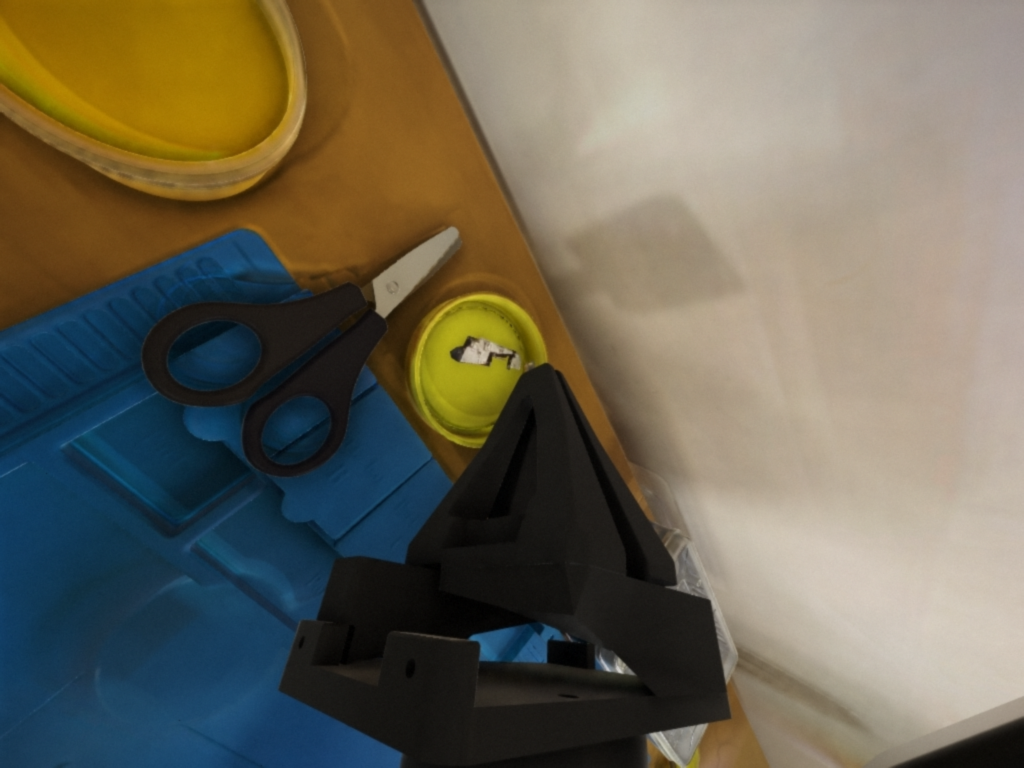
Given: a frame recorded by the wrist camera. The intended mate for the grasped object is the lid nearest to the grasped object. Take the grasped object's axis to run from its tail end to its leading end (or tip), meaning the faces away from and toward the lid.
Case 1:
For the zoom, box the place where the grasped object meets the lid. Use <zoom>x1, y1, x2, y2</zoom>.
<zoom>370, 210, 690, 530</zoom>
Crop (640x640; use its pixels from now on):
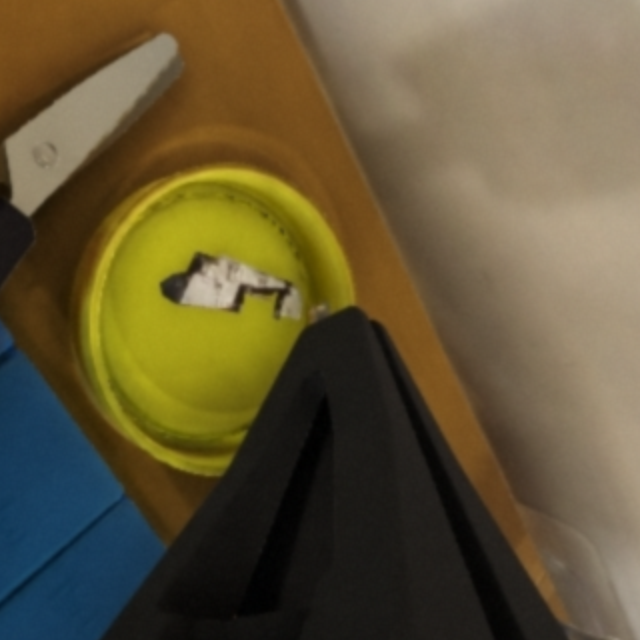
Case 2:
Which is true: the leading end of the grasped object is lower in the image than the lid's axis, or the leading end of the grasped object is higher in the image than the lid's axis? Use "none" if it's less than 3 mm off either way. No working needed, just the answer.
none
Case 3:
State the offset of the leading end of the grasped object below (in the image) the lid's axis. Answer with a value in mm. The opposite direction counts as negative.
-1
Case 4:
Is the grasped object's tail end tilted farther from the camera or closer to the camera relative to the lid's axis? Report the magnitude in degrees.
Unclear from this view: somewhere between 14° closer and 15° farther. I'd look again from closer, or from another side.
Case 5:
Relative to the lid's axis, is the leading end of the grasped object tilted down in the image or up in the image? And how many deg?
Unclear from this view: somewhere between 15° up and 14° down. I'd look again from closer, or from another side.
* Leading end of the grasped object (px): [317, 323]
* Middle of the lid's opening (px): [239, 321]
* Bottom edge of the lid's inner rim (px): [224, 468]
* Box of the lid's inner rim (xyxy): [99, 171, 351, 467]
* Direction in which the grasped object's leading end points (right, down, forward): [-0.58, -0.10, 0.81]
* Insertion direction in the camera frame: [-0.58, -0.09, 0.81]
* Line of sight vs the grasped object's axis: 38°
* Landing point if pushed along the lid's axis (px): [238, 316]
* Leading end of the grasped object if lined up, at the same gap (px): [318, 330]
